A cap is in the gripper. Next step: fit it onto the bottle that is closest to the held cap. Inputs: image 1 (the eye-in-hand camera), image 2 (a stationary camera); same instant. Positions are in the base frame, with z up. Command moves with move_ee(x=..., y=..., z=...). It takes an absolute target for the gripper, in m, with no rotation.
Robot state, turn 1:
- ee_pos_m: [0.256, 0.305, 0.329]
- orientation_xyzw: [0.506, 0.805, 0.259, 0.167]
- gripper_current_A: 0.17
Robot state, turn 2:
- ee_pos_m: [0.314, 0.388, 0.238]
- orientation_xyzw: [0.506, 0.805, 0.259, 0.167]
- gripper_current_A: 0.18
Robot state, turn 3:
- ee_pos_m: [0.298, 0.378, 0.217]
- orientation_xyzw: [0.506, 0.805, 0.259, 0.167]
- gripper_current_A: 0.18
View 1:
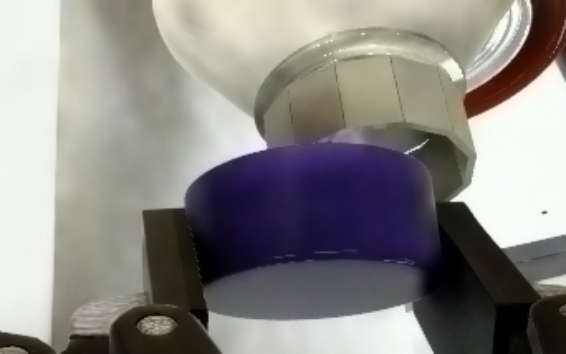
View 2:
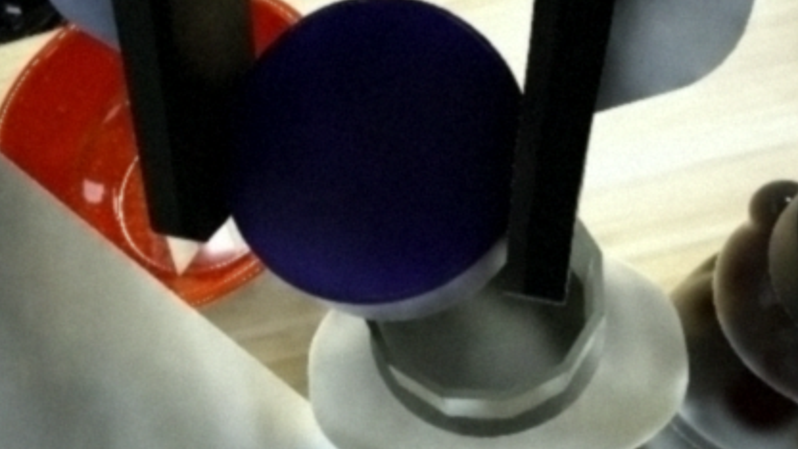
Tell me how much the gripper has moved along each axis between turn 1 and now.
[0.042, 0.073, -0.112]
